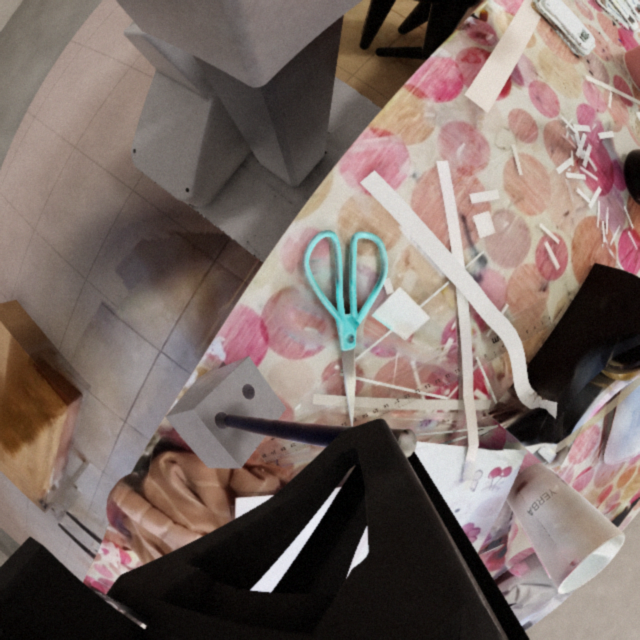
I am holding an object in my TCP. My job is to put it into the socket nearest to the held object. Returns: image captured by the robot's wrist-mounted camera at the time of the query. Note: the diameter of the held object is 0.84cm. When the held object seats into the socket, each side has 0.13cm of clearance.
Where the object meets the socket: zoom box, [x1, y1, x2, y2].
[190, 360, 290, 460]
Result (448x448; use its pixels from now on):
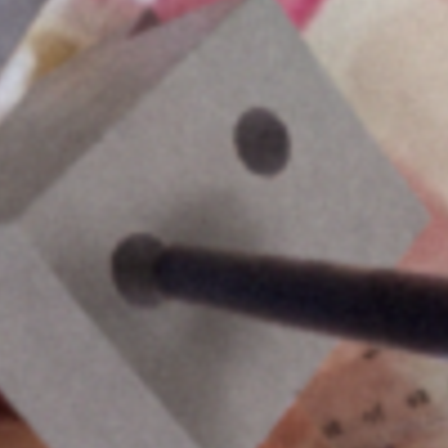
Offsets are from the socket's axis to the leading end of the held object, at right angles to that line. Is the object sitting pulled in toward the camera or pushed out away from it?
Pushed out away from the camera, 2.8 mm.
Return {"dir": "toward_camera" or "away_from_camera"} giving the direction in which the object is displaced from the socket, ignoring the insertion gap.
{"dir": "away_from_camera"}
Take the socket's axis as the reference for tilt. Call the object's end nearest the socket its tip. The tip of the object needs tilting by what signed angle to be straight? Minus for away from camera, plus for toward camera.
+16°
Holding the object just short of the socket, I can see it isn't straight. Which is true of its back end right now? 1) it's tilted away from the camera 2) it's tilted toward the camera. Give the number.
2
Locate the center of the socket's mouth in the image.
(144, 270)
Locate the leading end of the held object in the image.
(179, 271)
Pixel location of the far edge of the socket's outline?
(175, 264)
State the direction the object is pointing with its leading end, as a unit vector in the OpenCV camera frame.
[-0.59, 0.21, 0.78]
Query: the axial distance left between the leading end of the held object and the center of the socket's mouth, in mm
4.5 mm
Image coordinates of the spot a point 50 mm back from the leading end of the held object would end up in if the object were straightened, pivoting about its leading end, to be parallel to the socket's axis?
(426, 220)
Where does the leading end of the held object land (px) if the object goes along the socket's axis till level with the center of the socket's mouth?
(161, 275)
